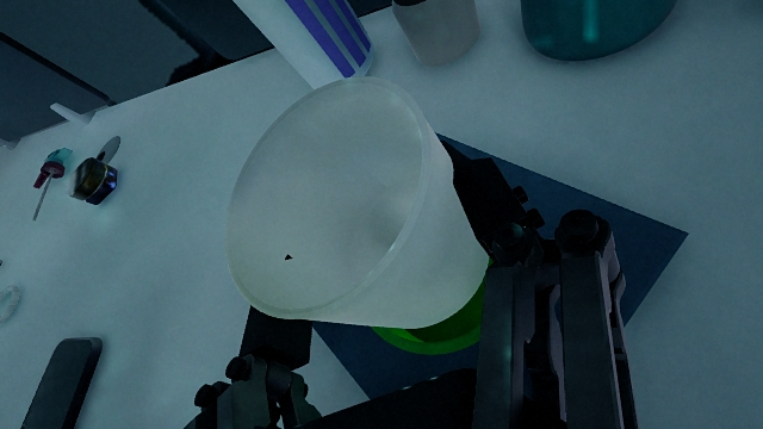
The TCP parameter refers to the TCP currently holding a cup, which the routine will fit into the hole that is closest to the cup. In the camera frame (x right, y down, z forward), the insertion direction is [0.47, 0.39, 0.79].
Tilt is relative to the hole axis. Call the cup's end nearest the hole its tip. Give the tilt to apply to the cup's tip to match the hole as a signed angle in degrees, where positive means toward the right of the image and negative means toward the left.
-2°

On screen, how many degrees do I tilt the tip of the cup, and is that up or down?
2°, down

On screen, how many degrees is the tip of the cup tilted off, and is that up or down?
2°, up

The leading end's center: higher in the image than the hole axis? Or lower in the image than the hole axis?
Higher

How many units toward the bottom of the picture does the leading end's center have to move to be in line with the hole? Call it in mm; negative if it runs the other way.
4

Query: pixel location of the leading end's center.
(414, 248)

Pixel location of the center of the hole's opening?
(427, 256)

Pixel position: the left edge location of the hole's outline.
(358, 267)

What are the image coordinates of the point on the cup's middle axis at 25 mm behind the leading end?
(390, 233)

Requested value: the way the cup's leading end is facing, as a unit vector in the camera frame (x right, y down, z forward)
[0.51, 0.35, 0.79]

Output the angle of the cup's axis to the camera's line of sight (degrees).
30

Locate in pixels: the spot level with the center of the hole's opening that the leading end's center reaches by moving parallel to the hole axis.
(416, 250)

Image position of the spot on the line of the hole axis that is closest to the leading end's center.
(425, 254)
